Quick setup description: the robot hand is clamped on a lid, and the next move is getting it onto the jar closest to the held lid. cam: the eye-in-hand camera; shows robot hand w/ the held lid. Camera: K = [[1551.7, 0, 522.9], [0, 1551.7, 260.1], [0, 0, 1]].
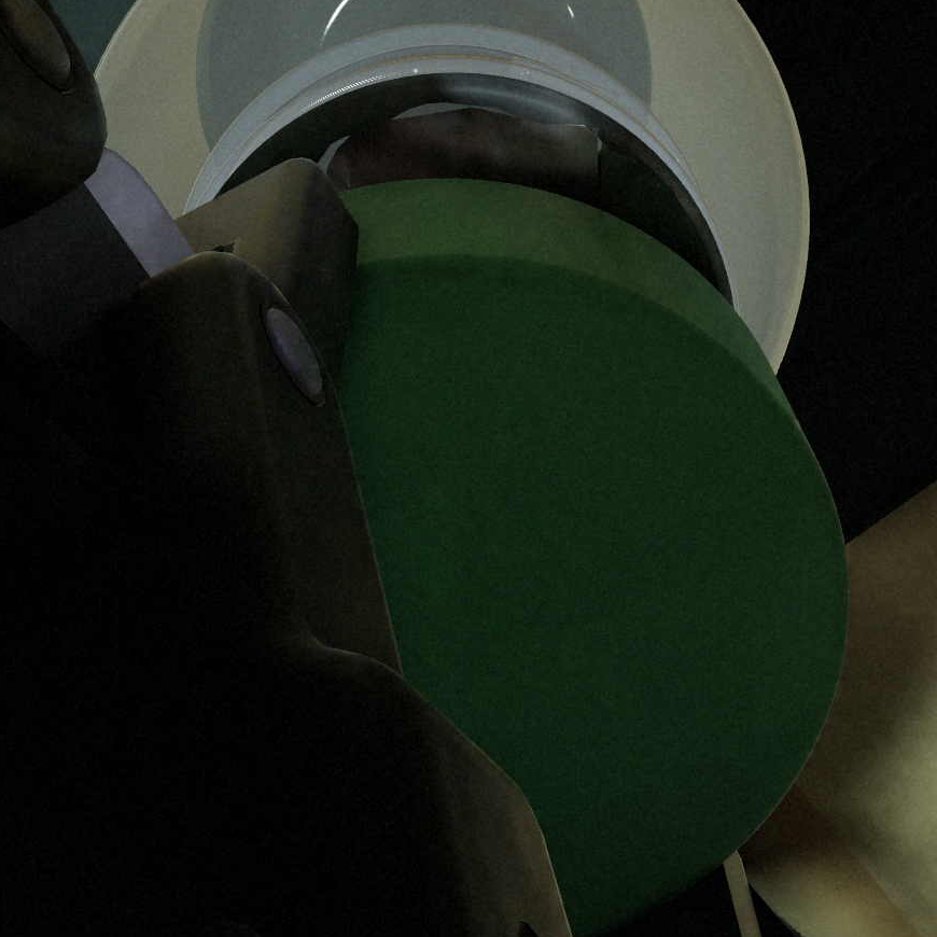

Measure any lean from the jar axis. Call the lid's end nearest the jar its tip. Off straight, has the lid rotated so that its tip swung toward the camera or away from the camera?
Toward the camera
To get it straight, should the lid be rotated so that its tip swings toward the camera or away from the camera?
Away from the camera
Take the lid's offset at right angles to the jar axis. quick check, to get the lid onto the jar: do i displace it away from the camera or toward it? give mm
toward the camera, 12.7 mm
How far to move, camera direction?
12.7 mm toward the camera.
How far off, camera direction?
12.7 mm too far from the camera.
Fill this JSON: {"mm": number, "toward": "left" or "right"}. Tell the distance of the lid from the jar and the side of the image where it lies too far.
{"mm": 2.6, "toward": "left"}
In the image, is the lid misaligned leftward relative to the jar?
Yes
